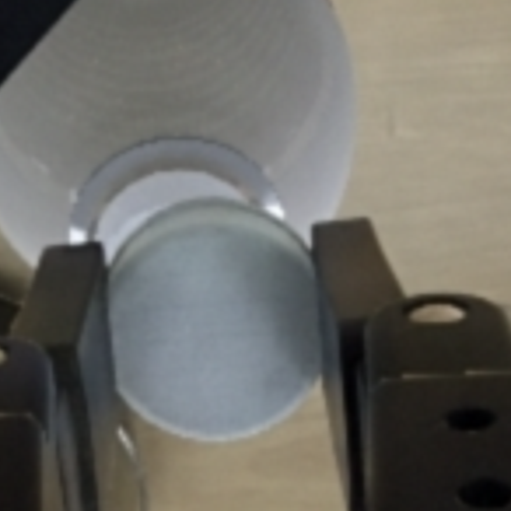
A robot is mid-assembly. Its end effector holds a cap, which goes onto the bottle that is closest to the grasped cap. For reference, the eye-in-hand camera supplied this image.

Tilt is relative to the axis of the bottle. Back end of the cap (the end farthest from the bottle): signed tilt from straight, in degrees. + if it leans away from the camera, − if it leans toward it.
-15.1°
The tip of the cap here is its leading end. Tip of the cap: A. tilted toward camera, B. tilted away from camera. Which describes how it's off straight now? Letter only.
B
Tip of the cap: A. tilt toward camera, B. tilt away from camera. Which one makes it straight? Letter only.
A
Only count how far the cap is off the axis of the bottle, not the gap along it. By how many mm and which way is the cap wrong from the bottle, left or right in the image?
3.4 mm right
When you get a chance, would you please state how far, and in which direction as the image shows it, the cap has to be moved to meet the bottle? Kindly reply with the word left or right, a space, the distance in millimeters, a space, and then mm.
left 3.4 mm
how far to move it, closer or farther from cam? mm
closer, 1.2 mm
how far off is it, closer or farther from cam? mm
farther, 1.2 mm
